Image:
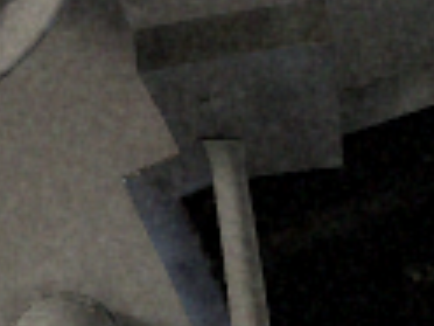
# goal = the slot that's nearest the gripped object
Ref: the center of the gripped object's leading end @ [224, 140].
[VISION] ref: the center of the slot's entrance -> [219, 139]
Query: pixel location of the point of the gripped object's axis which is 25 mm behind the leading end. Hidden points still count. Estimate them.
[233, 195]
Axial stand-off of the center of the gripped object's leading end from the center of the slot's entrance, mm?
2.3 mm
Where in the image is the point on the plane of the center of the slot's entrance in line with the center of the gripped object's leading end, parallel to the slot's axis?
[223, 134]
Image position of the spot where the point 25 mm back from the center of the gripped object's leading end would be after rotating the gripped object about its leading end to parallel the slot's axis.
[232, 211]
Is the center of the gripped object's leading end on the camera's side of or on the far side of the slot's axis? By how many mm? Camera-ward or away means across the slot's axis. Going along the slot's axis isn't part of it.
Unclear from this view: somewhere between 7.0 mm to the camera's side and 4.0 mm to the far side. A closer look or another angle would help.
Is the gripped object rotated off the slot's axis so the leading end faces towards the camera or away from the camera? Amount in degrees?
20.2° away
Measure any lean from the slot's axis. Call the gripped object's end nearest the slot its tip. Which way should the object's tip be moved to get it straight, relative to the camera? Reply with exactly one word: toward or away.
toward
